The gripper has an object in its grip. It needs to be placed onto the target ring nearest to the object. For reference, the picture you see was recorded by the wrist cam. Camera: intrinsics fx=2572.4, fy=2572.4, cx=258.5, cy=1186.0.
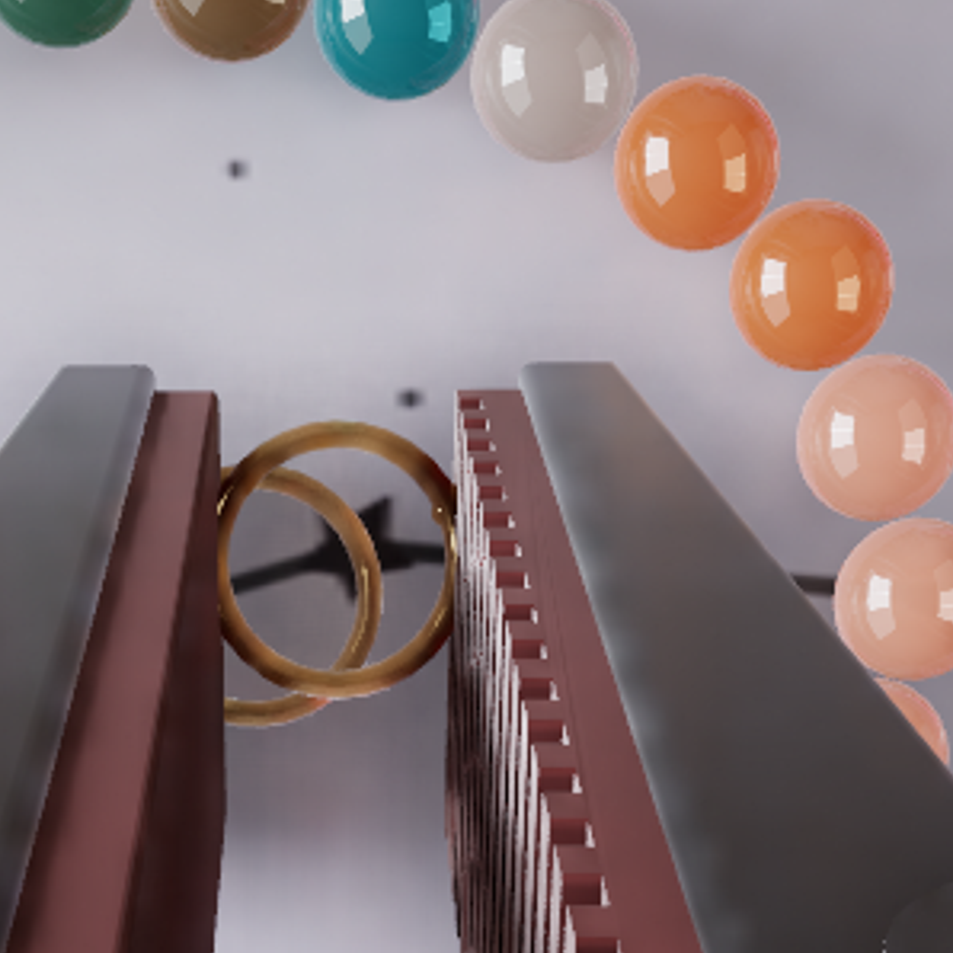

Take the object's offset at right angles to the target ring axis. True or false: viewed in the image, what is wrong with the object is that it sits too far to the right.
True
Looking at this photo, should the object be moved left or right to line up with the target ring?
It should be moved left.
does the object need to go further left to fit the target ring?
yes
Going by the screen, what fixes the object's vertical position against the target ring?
Bring it lower
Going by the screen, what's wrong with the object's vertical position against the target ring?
It's high
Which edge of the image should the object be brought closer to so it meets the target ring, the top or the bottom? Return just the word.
bottom
